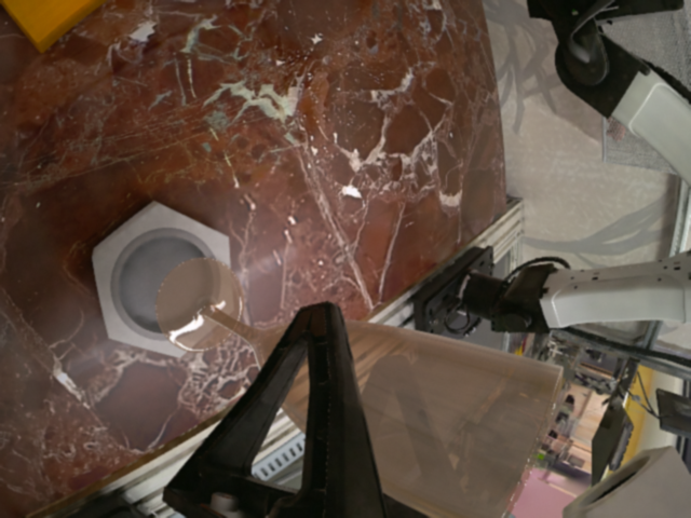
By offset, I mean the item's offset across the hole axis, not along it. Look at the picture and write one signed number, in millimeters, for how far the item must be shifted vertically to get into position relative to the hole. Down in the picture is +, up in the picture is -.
-16.9 mm
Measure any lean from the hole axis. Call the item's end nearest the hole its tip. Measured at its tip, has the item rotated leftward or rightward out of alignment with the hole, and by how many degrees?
Leftward, 6.0°
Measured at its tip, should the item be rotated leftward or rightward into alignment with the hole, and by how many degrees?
Rightward, 6.0°
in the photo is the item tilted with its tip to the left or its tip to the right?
left
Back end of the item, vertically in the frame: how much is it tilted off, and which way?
5.3°, up
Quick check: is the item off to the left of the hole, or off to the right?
It's off to the right.
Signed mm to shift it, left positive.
21.1 mm
